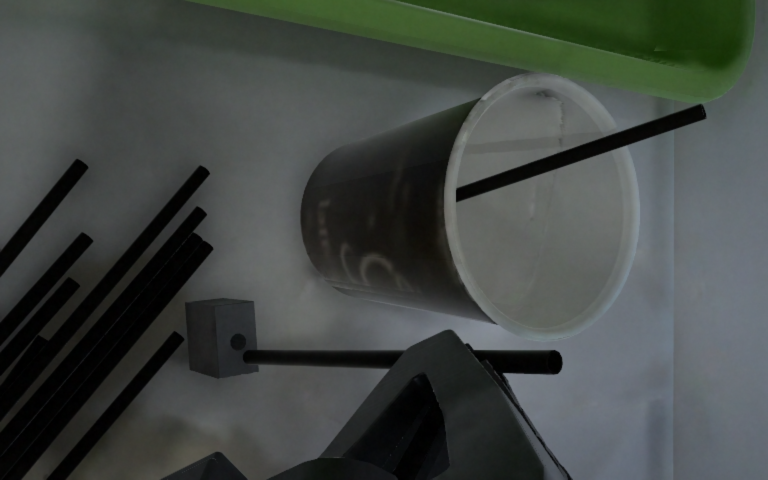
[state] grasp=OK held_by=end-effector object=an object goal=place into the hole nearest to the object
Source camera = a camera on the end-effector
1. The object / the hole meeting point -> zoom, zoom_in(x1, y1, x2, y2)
zoom_in(220, 280, 330, 390)
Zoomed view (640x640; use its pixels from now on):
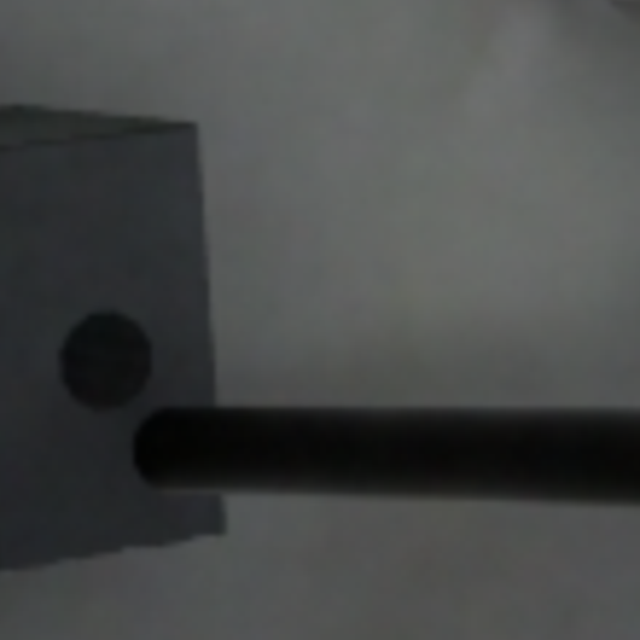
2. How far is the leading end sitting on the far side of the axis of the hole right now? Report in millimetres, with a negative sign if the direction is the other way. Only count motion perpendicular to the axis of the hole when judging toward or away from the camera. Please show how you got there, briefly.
Leading end at (171, 449), hole at (106, 360)
Gap along the axis ≈ 0.3 mm
Pushed straight in, it lands at (168, 448)
Its miss has a component of 81.8 px farther from the camera
Scale that way ≈ 18.61 px/mm
Offset = 81.8 / 18.61 = 4.4 mm
So: 4.4
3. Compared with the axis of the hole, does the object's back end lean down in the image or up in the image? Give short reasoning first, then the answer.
Leading end at (171, 449)
30 mm back along its center line: (484, 454)
If it were straight, that would be at (460, 517)
The difference has a component of 66.2 px up in the image
At about 23.0 px/mm, that's 66.2 / 23.0 = 2.9 mm
Its back end leans asin(2.9 / 30) = 6° that way, so its leading end points down in the image
So: Up
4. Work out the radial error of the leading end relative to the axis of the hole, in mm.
5.6 mm
